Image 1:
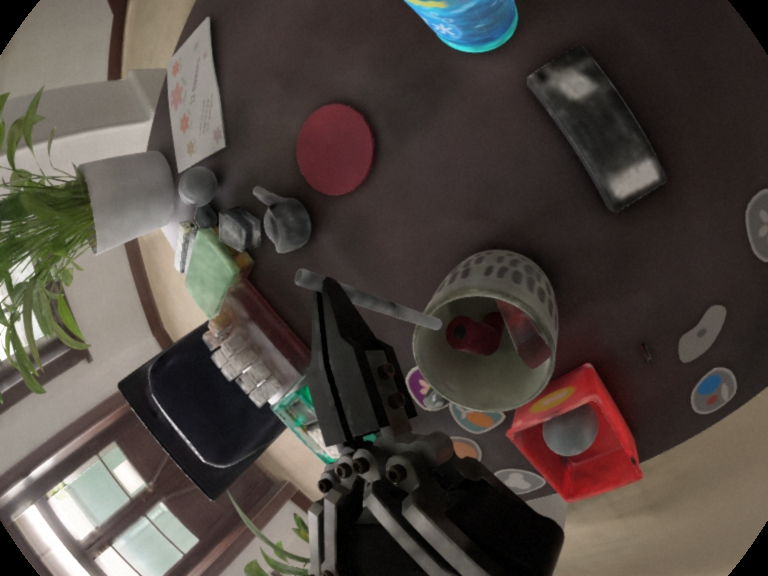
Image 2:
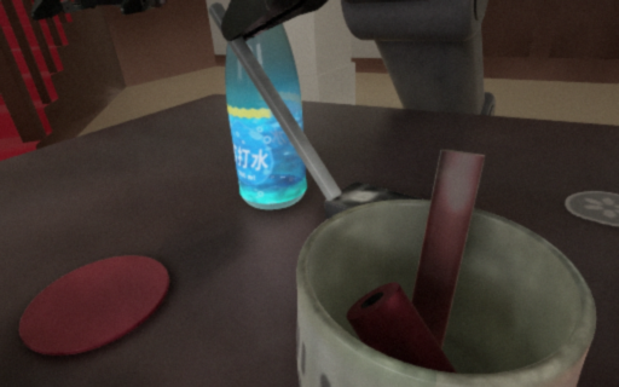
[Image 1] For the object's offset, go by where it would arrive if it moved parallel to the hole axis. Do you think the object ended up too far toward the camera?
Yes

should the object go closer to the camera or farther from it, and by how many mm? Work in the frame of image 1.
farther from the camera, 9.6 mm
